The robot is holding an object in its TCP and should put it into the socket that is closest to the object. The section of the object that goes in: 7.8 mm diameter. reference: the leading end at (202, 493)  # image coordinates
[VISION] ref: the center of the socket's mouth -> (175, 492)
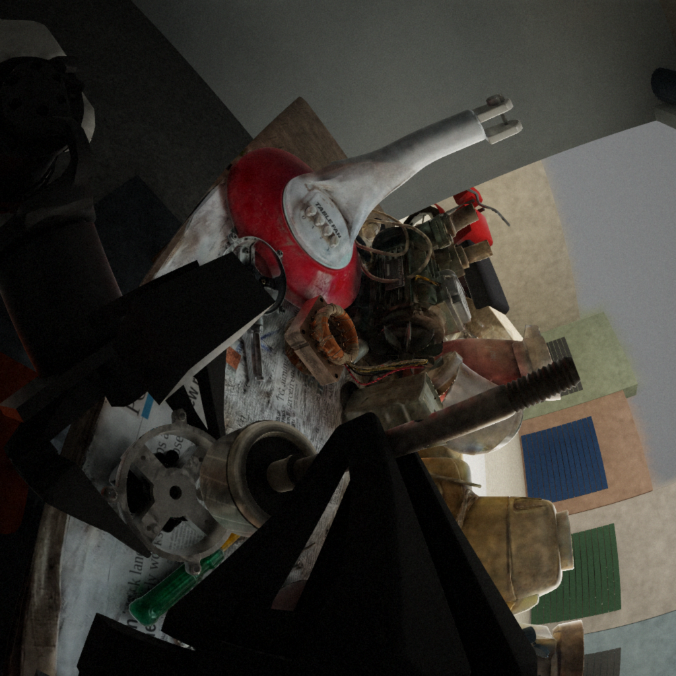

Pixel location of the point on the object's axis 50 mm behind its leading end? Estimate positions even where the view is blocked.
(256, 482)

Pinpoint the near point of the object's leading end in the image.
(196, 493)

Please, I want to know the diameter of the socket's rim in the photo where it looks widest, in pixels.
14 px

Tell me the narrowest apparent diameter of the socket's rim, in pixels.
12 px

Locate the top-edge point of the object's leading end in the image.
(202, 486)

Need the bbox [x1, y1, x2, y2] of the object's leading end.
[196, 486, 209, 501]

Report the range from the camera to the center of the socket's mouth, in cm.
21.4 cm

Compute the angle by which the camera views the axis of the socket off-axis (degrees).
29 degrees

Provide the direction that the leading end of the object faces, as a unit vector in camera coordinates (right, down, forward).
[-0.73, 0.43, 0.53]

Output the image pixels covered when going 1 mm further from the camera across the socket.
1.5

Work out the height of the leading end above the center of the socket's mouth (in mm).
30 mm

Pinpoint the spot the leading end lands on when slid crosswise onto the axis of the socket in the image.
(203, 494)

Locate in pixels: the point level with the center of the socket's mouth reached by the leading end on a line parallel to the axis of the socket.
(175, 492)

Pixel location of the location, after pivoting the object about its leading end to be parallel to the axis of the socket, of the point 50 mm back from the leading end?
(268, 495)

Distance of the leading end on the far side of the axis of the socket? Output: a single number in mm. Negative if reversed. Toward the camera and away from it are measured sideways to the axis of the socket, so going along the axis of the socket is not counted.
0

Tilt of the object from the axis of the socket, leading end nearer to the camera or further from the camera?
further

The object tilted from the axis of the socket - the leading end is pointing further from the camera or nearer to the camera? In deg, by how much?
further, 7 degrees

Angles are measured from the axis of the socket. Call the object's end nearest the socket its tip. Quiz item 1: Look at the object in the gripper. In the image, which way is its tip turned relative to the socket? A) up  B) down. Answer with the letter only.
B

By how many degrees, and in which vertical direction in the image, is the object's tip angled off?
6° down

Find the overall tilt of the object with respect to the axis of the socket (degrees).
9 degrees
